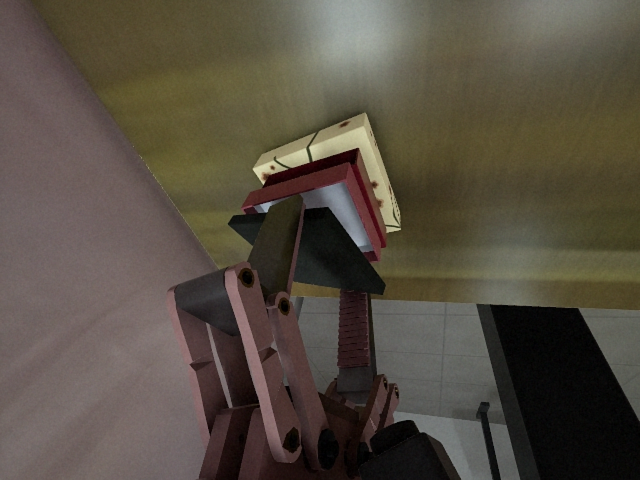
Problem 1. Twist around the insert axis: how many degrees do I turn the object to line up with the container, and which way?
5°, clockwise
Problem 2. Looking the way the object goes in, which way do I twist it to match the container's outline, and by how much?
Clockwise, 5°
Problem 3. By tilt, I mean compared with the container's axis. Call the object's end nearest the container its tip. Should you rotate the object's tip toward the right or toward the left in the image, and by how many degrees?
Toward the left, 10°
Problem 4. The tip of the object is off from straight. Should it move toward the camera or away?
away
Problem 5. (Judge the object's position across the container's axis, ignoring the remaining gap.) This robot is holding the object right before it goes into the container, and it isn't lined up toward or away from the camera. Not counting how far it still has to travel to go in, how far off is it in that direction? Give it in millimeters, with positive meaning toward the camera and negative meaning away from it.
+17.3 mm
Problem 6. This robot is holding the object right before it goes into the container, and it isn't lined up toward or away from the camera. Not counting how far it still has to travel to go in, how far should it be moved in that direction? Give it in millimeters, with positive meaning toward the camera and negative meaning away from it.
-17.3 mm
